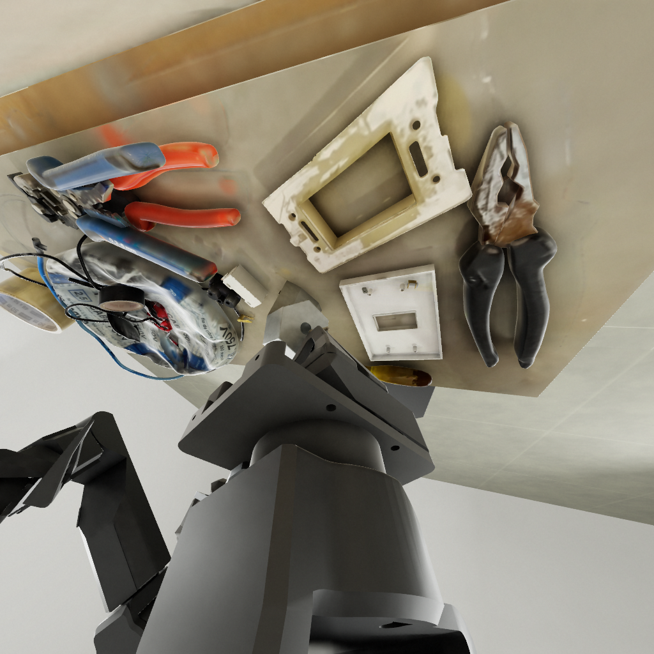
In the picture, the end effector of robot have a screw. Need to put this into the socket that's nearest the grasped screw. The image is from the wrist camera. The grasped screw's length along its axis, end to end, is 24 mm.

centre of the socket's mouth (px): (305,328)
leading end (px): (311,333)
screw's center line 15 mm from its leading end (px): (321,330)
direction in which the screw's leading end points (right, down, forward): [-0.59, 0.18, 0.79]
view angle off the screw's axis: 34°
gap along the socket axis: 1.6 mm
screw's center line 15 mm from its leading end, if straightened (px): (321,330)
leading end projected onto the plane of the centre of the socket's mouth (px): (310,333)

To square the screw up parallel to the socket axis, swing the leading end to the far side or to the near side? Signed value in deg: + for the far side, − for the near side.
0

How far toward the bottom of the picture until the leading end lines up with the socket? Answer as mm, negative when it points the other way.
-5.2

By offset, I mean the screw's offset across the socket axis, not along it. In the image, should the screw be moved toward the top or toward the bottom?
Top
